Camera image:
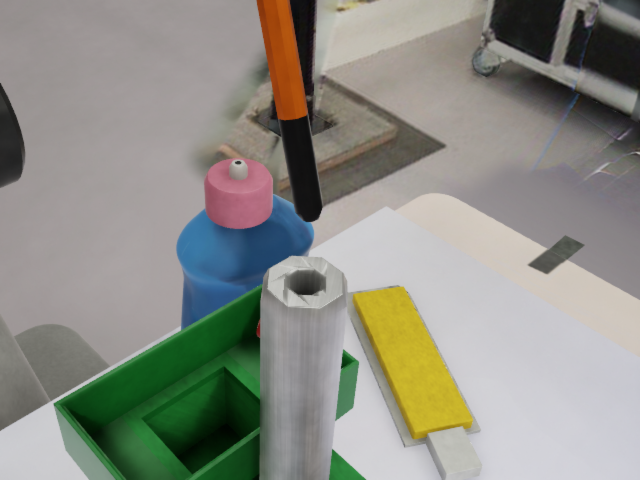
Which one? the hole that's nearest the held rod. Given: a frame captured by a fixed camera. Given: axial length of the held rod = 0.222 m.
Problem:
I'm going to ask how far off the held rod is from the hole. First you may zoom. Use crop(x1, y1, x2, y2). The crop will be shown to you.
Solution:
crop(240, 120, 440, 320)
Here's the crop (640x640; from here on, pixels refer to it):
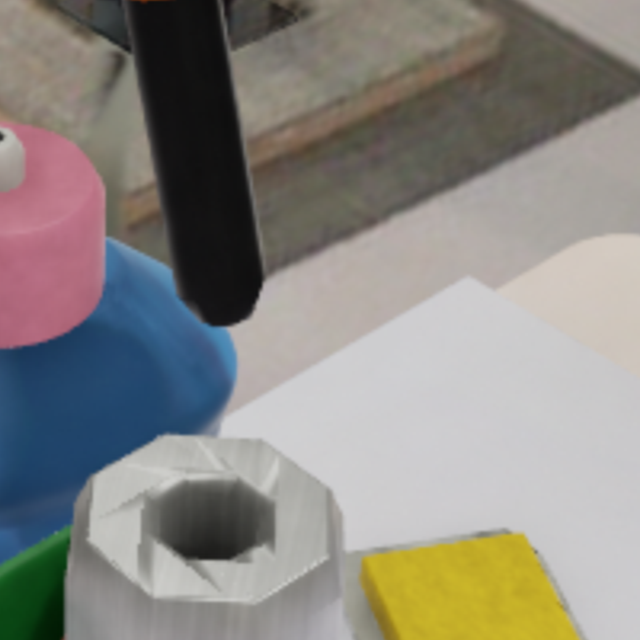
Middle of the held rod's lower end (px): [227, 318]
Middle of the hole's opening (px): [209, 513]
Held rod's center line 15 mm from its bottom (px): [197, 143]
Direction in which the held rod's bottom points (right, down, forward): [0.15, 0.90, 0.41]
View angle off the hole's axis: 47.6°
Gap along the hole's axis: 22.0 mm
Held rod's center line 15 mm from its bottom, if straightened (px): [236, 163]
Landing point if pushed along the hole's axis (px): [215, 519]
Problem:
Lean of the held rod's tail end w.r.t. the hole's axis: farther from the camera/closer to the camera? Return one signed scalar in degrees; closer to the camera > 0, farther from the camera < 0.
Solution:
-14.6
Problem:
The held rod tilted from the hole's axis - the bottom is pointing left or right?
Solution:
Right
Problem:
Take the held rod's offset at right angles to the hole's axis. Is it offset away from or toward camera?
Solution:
Toward
